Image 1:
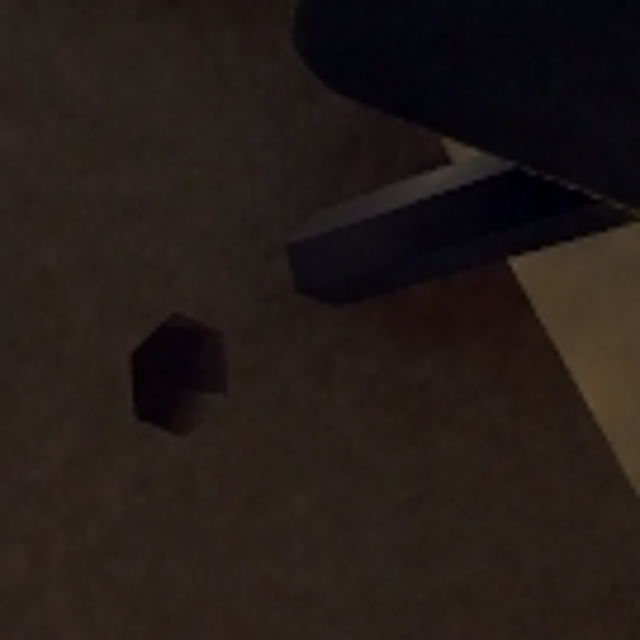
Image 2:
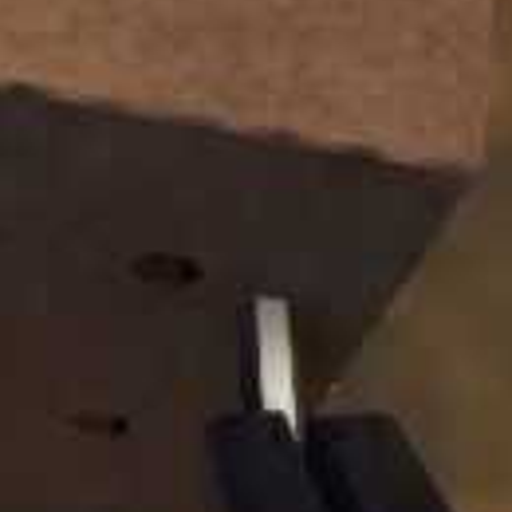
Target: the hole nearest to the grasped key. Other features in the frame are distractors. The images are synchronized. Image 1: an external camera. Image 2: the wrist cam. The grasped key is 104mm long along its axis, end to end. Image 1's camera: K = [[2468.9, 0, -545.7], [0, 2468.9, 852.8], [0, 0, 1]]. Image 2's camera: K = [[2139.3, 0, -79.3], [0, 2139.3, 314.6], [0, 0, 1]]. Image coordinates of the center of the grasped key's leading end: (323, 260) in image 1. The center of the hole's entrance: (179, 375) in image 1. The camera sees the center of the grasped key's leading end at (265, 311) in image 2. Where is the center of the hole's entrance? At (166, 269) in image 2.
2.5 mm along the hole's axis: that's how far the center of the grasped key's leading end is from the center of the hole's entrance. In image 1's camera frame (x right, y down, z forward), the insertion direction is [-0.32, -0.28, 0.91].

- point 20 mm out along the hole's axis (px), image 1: (417, 417)
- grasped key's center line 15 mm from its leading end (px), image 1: (500, 204)
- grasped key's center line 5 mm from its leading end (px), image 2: (268, 355)
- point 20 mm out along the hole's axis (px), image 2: (139, 470)
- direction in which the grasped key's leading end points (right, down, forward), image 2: [0.04, -0.80, 0.60]
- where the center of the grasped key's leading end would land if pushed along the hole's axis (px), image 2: (267, 286)
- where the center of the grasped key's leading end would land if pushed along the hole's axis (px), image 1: (295, 257)

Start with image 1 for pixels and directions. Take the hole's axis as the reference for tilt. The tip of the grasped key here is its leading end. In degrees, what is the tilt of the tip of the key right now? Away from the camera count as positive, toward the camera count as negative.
+5.7°

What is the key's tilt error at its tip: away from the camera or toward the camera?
The tip is off by 5.7° away from the camera.

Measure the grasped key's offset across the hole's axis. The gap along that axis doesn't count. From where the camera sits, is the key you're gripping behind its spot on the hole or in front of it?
Behind

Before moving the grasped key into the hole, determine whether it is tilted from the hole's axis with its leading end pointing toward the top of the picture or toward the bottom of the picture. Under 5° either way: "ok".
down

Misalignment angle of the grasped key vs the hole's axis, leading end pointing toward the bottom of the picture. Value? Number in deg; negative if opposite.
13.2

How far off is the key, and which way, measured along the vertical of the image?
7.2 mm toward the top

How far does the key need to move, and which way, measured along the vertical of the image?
7.2 mm toward the bottom
